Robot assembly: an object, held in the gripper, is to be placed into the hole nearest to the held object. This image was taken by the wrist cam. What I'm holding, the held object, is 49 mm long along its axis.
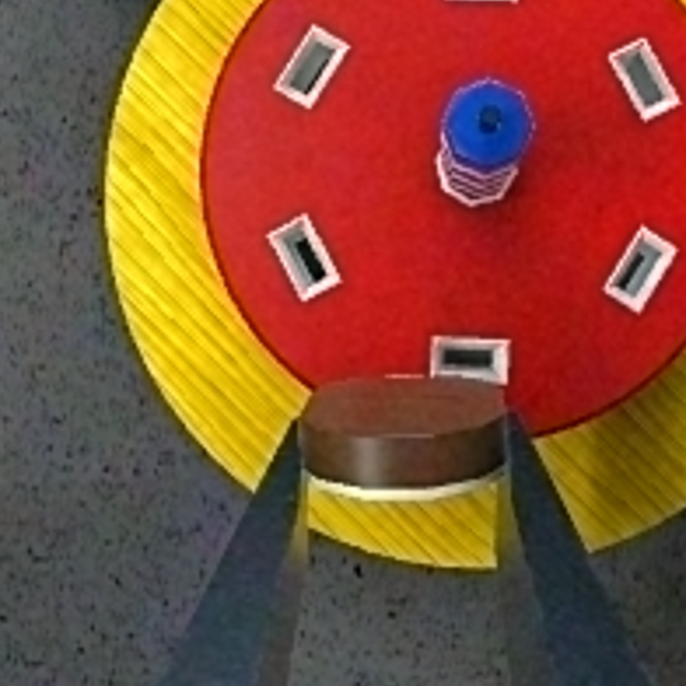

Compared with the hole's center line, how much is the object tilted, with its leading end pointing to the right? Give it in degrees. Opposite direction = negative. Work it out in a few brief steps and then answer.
Leading end at (413, 379)
30 mm back along its center line: (405, 427)
If it were straight, that would be at (409, 395)
The difference has a component of 3.9 px to the left
At about 7.56 px/mm, that's 3.9 / 7.56 = 0.5 mm
Its rear end leans asin(0.5 / 30) = 1° that way, so its leading end points to the right
So: 1
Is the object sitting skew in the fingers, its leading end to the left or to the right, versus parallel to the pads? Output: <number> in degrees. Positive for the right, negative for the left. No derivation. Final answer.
4
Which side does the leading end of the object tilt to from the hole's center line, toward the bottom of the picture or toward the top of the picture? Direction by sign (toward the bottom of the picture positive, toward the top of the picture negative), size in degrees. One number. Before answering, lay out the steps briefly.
Leading end at (413, 379)
30 mm back along its center line: (405, 427)
If it were straight, that would be at (409, 395)
The difference has a component of 31.7 px toward the bottom of the picture
At about 7.52 px/mm, that's 31.7 / 7.52 = 4.2 mm
Its rear end leans asin(4.2 / 30) = 8° that way, so its leading end points toward the top of the picture
So: -8
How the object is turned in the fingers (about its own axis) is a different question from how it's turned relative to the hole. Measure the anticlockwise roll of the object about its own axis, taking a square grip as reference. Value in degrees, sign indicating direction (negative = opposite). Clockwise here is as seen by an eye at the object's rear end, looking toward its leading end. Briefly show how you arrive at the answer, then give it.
Across its leading end, its midline runs from (388, 380) to (438, 379)
Square in the fingers, that would run from (388, 378) to (438, 380)
So it's rolled about 3° anticlockwise
So: 3
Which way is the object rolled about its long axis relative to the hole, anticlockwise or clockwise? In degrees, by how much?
Anticlockwise, 3°
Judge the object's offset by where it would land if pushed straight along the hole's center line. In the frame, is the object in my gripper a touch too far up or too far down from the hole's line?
down
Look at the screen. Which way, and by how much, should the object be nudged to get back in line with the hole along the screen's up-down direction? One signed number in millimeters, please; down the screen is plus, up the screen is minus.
-1.6 mm
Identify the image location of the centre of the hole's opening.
(470, 360)
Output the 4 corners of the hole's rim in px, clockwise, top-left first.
(438, 343), (502, 345), (501, 377), (437, 375)
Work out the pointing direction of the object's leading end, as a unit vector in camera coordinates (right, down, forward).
[0.04, -0.21, 0.98]
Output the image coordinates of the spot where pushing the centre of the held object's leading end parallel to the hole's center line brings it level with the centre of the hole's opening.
(415, 369)
